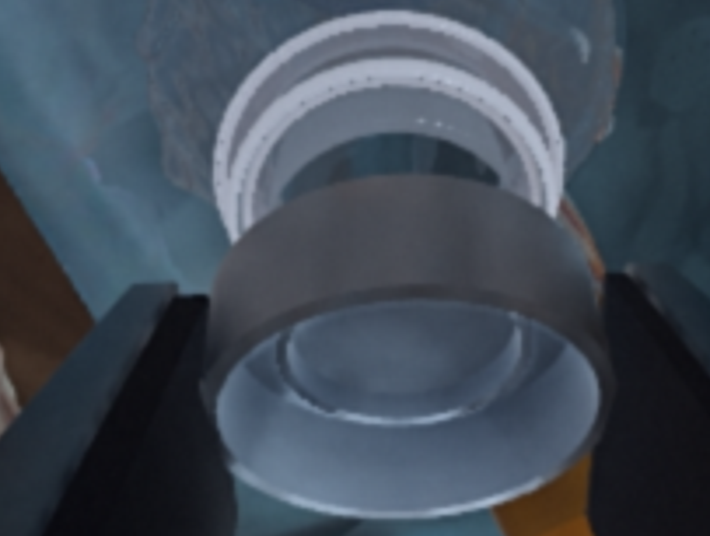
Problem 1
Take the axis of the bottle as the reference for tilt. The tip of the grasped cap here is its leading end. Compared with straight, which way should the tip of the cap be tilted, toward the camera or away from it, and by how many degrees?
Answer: Away from the camera, 14°
